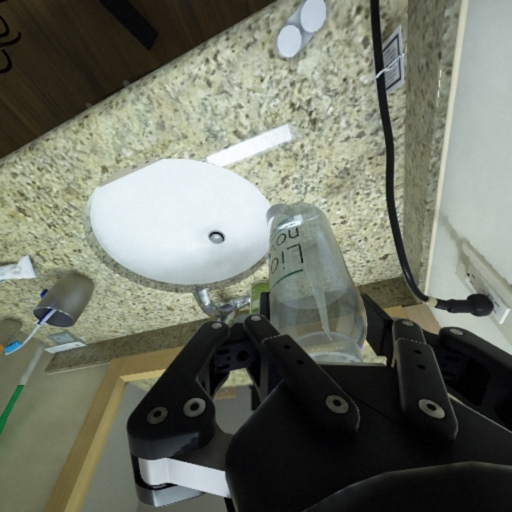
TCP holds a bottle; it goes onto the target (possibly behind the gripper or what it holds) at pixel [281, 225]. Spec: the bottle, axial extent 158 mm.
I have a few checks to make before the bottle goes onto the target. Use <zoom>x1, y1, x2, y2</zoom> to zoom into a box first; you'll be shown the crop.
<zoom>170, 120, 380, 330</zoom>
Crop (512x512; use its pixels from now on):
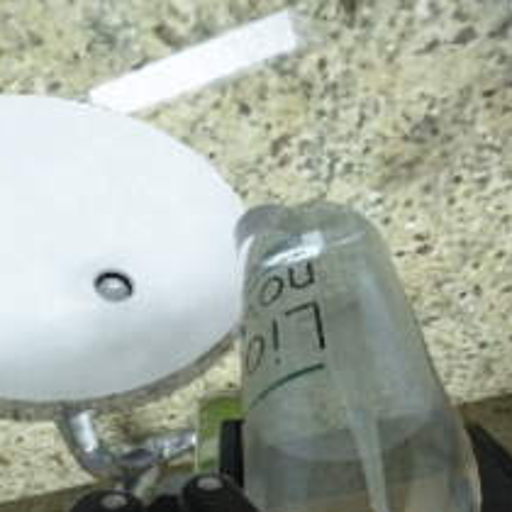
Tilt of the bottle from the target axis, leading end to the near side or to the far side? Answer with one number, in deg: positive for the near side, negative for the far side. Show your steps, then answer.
If it were straight, the bottle would be seen about 38° from end-on
It's seen about 32° from end-on
Its rear end leans 38 - 32 = 6° to the near side, so its leading end points to the far side
Answer: -6
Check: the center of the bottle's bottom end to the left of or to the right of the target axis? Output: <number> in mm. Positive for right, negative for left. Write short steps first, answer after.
Leading end at [313, 260], target at [272, 257]
Gap along the axis ≈ 36.7 mm
Pushed straight on, it lands at [304, 211]
Its miss has a component of 38.5 px right
Scale that way ≈ 2.18 px/mm
Offset = 38.5 / 2.18 = 17.7 mm
Answer: 17.7
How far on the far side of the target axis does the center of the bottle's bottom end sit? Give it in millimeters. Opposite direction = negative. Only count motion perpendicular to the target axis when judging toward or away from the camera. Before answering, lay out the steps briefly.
Leading end at [313, 260], target at [272, 257]
Gap along the axis ≈ 36.7 mm
Pushed straight on, it lands at [304, 211]
Its miss has a component of 40.8 px to the near side
Scale that way ≈ 1.78 px/mm
Offset = 40.8 / 1.78 = 22.9 mm
Answer: -22.9
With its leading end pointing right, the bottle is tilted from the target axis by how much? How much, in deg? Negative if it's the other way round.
0
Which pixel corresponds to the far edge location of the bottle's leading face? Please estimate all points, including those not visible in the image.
[319, 313]
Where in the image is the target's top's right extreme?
[306, 252]
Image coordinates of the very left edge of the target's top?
[238, 263]
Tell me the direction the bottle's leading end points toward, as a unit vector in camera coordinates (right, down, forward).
[0.04, -0.62, 0.78]
